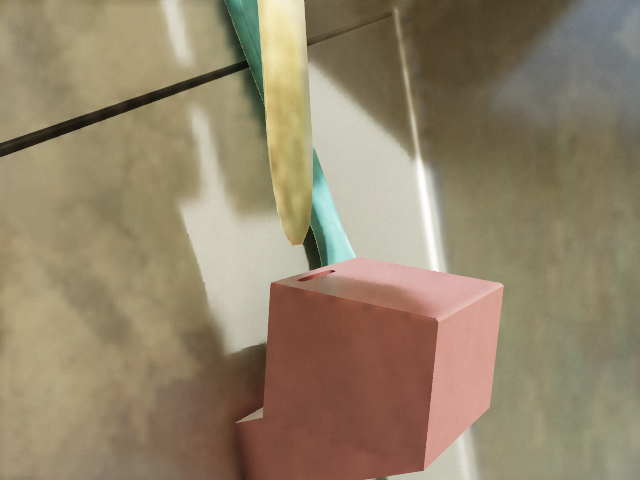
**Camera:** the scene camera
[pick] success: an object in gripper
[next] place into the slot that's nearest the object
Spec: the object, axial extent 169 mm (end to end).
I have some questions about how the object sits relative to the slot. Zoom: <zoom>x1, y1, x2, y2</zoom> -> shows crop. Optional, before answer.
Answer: <zoom>170, 30, 500, 360</zoom>
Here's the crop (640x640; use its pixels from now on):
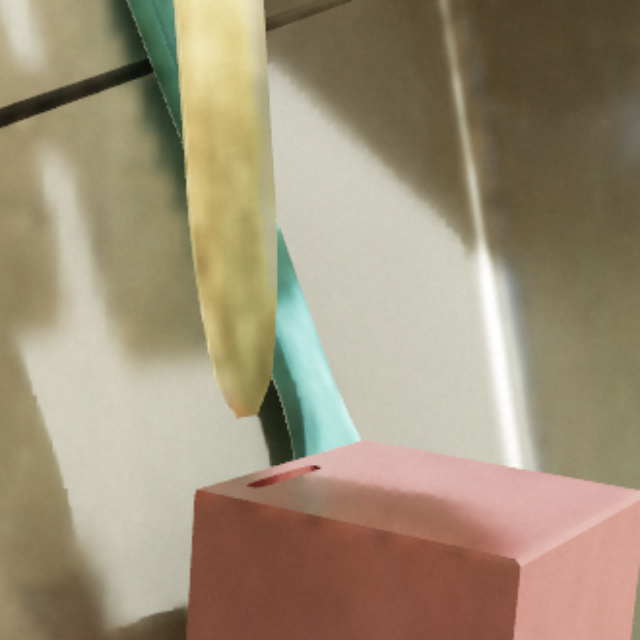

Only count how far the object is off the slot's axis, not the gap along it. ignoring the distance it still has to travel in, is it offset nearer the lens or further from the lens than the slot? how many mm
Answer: nearer the lens, 5.6 mm

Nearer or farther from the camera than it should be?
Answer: nearer

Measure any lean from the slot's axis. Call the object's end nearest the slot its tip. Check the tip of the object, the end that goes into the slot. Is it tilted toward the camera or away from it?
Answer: Toward the camera

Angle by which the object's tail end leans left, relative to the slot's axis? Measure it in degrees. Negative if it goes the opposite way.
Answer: 7

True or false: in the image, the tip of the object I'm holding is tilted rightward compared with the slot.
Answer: True
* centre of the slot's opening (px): (285,476)
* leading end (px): (246,416)
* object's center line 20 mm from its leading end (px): (237,244)
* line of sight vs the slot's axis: 77°
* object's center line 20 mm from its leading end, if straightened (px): (257,245)
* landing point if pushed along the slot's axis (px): (242,484)
